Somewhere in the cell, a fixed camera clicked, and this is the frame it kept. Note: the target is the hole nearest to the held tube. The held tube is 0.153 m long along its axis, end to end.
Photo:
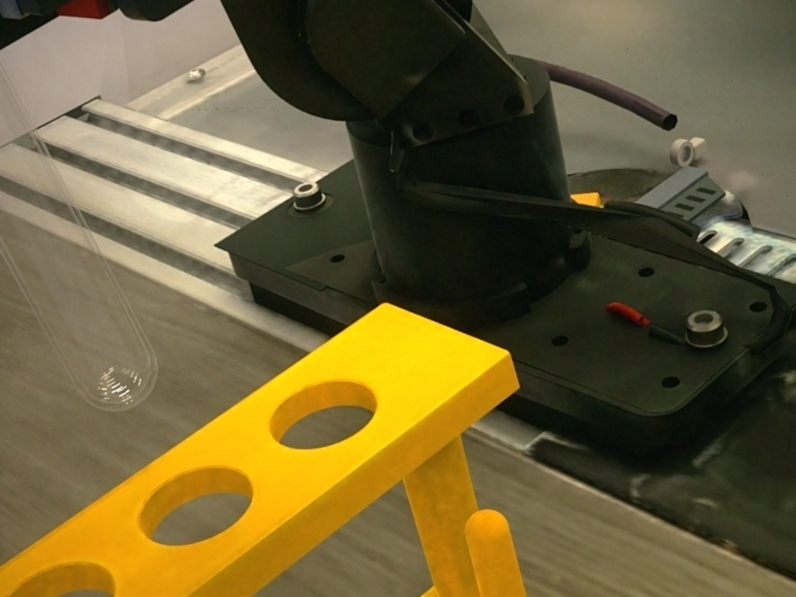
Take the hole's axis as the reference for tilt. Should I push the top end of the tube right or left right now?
Right
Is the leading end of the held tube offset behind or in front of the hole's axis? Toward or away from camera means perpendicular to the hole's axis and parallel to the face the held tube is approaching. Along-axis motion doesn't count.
behind
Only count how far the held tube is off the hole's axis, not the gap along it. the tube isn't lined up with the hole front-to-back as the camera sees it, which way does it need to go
forward, toward the camera
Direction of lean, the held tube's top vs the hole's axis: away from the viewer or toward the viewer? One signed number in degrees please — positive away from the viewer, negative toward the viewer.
10
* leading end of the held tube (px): [133, 403]
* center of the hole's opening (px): [195, 504]
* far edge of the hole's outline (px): [183, 473]
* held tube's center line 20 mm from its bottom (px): [82, 309]
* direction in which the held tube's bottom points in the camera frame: [0.37, 0.84, 0.39]
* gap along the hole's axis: 24 mm
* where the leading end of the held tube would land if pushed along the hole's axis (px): [174, 506]
